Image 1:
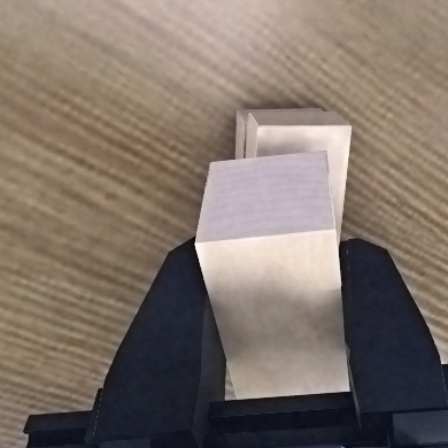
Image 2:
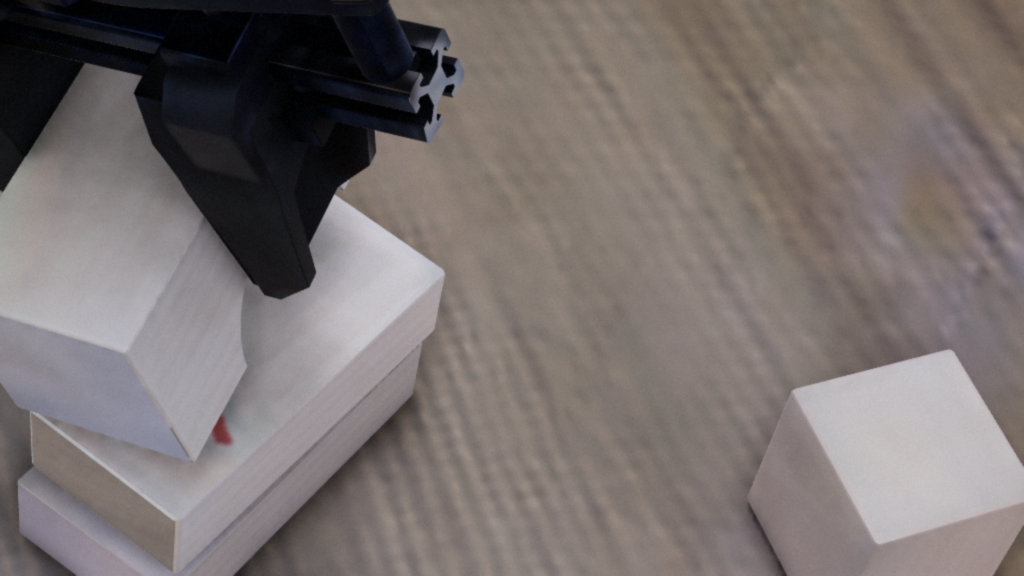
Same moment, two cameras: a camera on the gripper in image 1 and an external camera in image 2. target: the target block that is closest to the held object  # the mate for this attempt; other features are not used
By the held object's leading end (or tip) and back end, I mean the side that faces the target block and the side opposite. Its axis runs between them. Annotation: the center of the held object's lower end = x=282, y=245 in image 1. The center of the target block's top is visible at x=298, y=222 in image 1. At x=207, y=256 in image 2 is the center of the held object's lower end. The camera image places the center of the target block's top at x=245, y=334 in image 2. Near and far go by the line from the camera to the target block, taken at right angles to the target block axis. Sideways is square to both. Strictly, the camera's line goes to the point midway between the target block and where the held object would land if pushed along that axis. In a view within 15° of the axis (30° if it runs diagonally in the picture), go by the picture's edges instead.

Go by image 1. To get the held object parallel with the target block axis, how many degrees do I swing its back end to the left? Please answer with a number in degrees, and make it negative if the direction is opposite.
-19
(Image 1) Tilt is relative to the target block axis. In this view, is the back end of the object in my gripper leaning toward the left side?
Yes
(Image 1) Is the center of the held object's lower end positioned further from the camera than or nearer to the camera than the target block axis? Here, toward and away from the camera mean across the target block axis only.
Nearer
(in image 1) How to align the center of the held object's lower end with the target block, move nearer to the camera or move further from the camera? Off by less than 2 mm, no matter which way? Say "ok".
Further
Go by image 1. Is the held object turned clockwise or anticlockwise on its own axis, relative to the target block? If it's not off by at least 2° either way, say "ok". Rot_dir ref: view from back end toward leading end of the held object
Anticlockwise
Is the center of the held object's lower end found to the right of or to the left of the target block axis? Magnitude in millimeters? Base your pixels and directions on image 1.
7.0 mm left
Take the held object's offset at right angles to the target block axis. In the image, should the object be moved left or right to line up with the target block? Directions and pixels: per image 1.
Right
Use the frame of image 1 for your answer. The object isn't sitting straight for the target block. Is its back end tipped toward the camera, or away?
Away
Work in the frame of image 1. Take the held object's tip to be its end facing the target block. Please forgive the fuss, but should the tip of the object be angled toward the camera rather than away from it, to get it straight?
No
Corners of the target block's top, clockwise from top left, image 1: x=256, y=125, x=354, y=124, x=334, y=306, x=244, y=316
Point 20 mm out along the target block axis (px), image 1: x=318, y=256
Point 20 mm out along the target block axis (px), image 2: x=253, y=249
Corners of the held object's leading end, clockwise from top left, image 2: x=218, y=71, x=388, y=112, x=194, y=464, x=17, y=408
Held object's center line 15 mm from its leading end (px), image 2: x=174, y=196
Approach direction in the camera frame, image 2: [-0.14, 0.61, 0.78]
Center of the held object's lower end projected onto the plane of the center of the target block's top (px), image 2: x=203, y=307
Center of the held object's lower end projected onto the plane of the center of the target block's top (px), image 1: x=272, y=225
